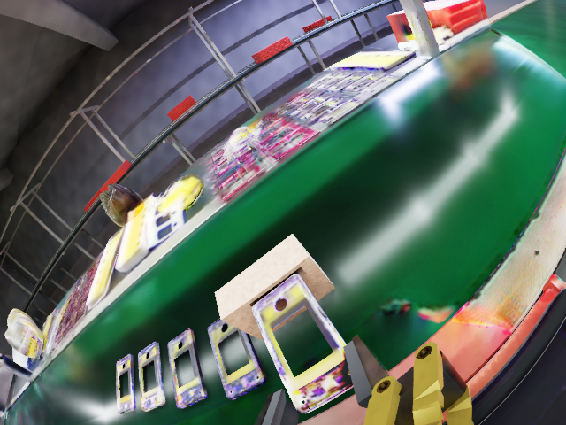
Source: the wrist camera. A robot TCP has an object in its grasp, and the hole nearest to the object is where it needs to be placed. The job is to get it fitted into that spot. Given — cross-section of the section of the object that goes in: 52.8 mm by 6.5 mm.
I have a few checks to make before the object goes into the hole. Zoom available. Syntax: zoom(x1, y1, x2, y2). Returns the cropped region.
zoom(160, 215, 370, 425)
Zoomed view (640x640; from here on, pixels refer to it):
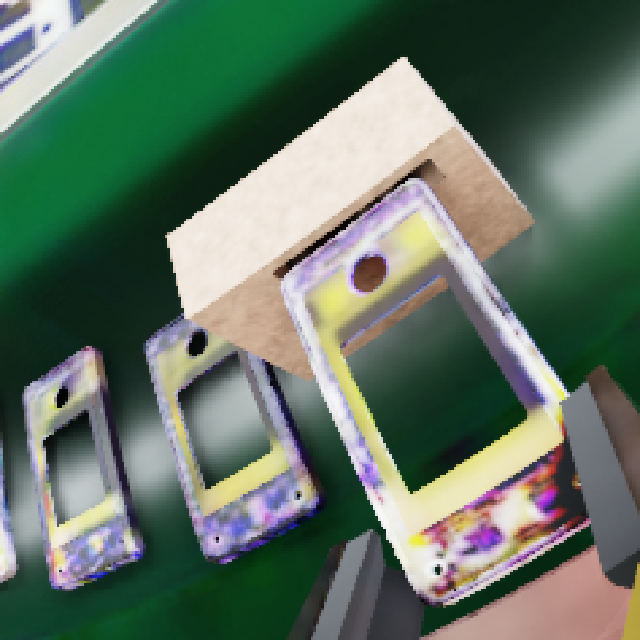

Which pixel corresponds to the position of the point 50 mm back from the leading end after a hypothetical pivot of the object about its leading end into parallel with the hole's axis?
[419, 369]

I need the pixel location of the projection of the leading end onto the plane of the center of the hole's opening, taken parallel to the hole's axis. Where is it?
[347, 225]

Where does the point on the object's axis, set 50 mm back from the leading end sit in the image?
[423, 370]

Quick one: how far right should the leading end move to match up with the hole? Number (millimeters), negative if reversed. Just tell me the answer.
+2.8

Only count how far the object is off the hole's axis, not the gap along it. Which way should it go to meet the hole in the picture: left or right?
Right

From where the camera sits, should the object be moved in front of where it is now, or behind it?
behind

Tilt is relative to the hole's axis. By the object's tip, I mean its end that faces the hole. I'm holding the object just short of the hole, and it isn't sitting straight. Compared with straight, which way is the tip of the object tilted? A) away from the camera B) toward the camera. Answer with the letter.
B

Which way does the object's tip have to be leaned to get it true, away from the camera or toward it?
Away

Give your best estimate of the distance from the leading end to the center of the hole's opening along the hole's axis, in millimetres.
2.9 mm

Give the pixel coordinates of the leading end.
[350, 232]

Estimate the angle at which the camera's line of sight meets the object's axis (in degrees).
51.8°

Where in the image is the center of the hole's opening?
[358, 226]

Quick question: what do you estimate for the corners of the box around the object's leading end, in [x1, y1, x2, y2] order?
[278, 174, 423, 284]

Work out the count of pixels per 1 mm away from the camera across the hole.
2.2
